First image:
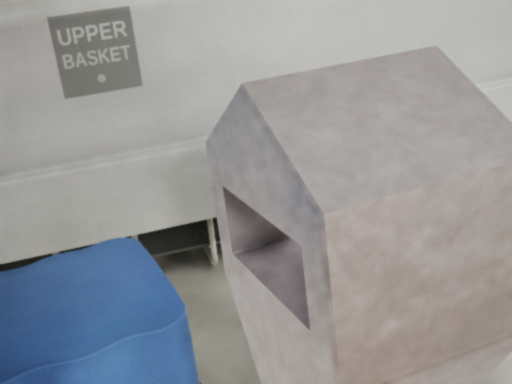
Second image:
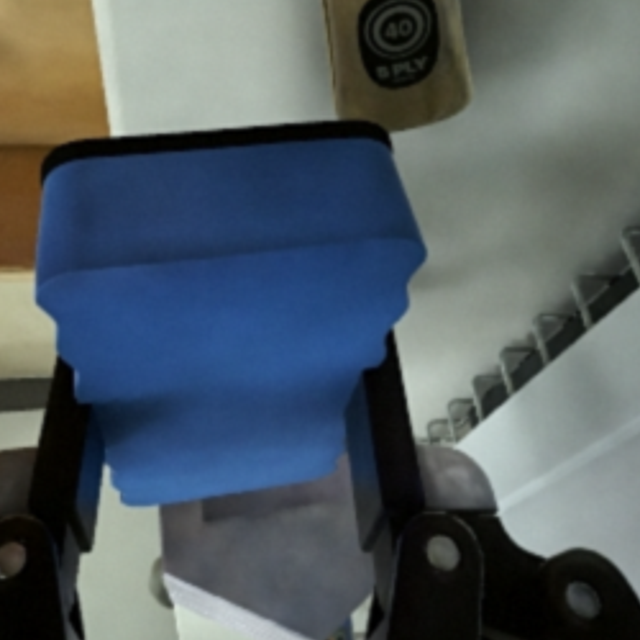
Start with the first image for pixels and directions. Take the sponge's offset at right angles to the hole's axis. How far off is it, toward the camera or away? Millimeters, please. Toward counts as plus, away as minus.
+18 mm
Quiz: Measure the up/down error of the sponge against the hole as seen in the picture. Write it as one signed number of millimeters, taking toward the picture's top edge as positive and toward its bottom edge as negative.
-8 mm
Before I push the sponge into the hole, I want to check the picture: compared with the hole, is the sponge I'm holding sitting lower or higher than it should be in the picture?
lower
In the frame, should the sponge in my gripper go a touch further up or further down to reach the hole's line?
up
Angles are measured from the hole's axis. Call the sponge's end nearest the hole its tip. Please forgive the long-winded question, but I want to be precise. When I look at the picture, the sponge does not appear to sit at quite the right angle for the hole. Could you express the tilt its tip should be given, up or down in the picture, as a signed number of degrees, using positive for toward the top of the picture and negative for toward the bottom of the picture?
-1.9°
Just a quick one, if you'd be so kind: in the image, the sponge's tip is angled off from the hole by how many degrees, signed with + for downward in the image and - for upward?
-1.9°
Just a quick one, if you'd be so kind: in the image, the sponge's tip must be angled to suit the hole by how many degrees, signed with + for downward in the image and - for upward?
+1.9°
